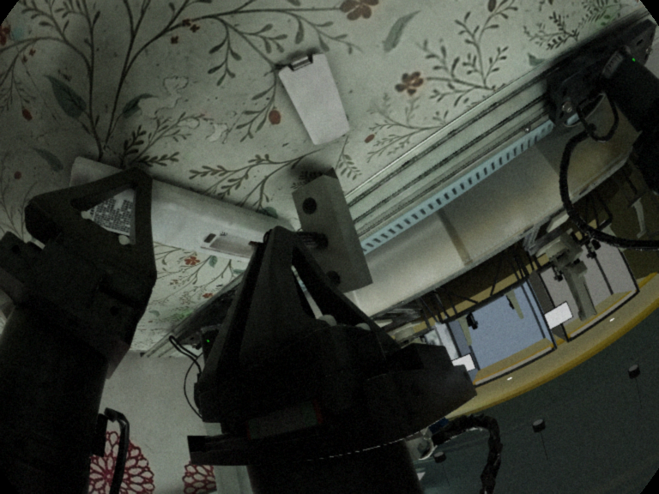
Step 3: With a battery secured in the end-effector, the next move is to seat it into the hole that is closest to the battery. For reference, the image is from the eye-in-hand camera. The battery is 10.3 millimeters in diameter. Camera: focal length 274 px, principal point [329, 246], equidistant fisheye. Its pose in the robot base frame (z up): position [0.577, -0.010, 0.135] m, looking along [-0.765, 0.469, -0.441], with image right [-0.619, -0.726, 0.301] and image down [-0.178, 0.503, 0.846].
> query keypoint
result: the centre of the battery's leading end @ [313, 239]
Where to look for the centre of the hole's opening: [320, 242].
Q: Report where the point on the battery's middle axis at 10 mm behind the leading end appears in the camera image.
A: [305, 239]
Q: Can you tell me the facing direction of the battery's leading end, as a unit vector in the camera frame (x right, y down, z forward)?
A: [0.47, -0.04, 0.88]
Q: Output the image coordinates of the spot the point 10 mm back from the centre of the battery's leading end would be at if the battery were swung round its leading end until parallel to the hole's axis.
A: [304, 239]
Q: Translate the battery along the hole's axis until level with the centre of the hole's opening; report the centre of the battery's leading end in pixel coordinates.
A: [316, 239]
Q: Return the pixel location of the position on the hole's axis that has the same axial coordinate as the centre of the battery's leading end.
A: [318, 242]
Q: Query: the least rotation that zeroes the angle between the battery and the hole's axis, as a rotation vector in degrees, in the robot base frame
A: [-1, 1, 3]
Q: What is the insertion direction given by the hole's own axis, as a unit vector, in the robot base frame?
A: [-0.97, 0.00, -0.26]
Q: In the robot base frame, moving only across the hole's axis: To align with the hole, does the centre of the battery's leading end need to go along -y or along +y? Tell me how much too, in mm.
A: 2 mm -y
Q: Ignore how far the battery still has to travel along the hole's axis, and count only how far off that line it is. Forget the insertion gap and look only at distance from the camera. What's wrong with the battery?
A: Too far from the camera.
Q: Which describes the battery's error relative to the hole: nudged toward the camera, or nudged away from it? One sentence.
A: It's nudged away from the camera.
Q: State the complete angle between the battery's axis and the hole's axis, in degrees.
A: 3.2
